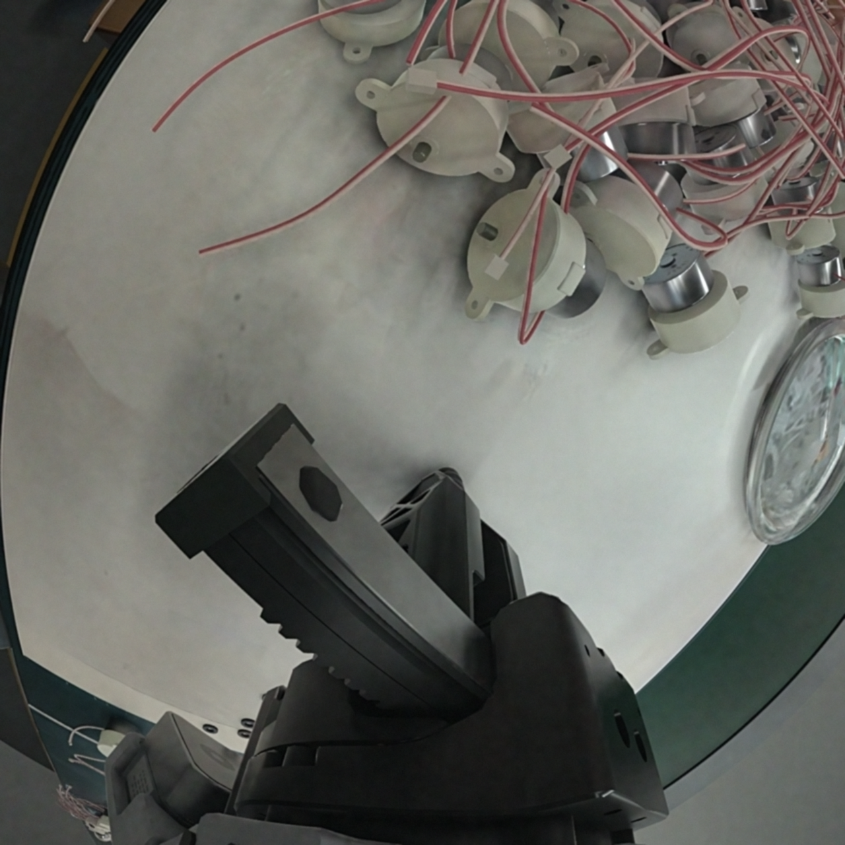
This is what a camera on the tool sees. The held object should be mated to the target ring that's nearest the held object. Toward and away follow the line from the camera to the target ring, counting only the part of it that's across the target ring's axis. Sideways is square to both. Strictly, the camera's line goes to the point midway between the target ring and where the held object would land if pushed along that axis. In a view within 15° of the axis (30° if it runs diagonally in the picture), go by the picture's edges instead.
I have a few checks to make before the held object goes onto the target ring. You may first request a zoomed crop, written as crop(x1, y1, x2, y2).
crop(390, 430, 490, 530)
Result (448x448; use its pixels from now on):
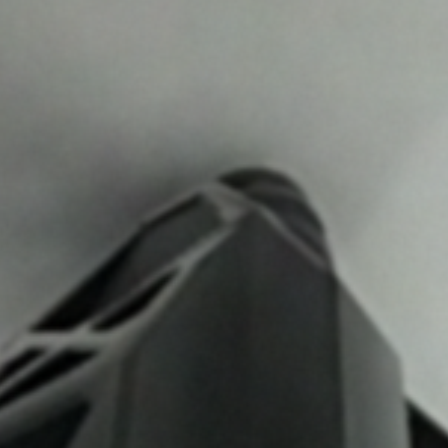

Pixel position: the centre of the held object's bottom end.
(268, 266)

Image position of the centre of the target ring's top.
(263, 254)

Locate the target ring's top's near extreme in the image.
(240, 200)

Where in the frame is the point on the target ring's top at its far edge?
(285, 305)

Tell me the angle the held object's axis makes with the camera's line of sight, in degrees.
33°

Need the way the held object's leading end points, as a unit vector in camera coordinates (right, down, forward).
[0.08, -0.41, 0.91]

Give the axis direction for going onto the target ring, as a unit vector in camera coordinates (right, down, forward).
[-0.15, -0.34, 0.93]

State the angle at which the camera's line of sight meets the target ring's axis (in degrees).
31°

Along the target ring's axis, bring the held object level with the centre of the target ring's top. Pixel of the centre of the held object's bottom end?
(263, 254)

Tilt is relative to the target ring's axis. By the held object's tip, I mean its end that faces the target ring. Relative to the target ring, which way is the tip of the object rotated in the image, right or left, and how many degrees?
Right, 14 degrees

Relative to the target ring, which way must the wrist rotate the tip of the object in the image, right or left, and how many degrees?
Left, 14 degrees

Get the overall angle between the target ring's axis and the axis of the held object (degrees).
14°
